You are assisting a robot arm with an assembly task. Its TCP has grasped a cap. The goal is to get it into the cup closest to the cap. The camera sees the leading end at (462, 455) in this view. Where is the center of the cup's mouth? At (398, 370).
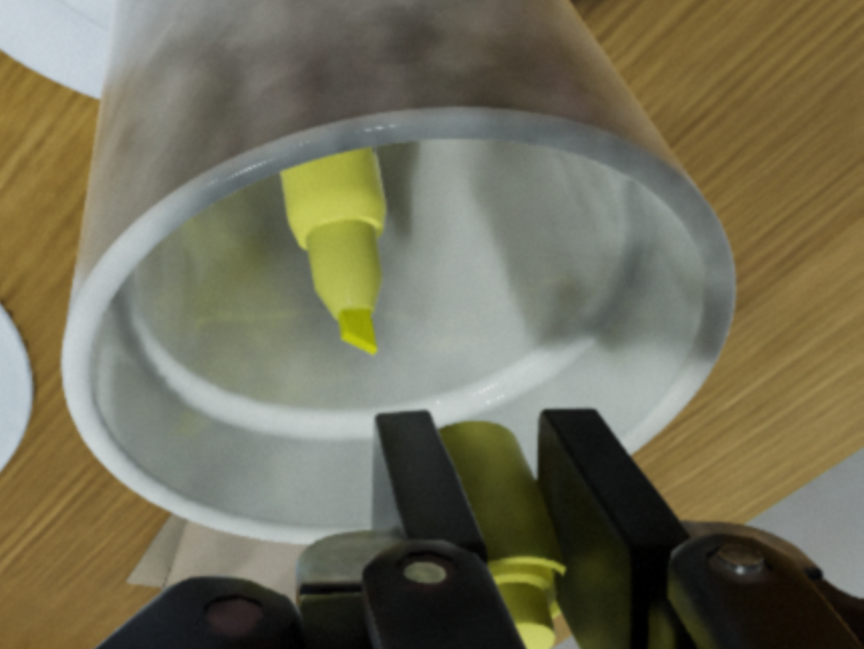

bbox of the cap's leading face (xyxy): [404, 419, 519, 490]
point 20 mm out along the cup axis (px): (427, 497)
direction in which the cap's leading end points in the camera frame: [-0.09, -0.66, 0.75]
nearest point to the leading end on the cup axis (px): (412, 429)
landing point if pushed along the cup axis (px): (447, 397)
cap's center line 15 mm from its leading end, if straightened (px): (487, 556)

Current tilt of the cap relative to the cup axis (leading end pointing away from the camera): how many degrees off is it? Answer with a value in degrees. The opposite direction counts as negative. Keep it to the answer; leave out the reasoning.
1

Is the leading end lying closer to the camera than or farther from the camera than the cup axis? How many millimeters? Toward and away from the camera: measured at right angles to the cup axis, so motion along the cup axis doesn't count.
farther, 8 mm

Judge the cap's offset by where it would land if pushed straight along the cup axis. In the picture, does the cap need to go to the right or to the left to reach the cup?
It needs to go to the left.

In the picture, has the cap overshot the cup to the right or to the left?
It has overshot to the right.

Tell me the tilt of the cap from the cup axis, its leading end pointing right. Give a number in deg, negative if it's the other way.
-1
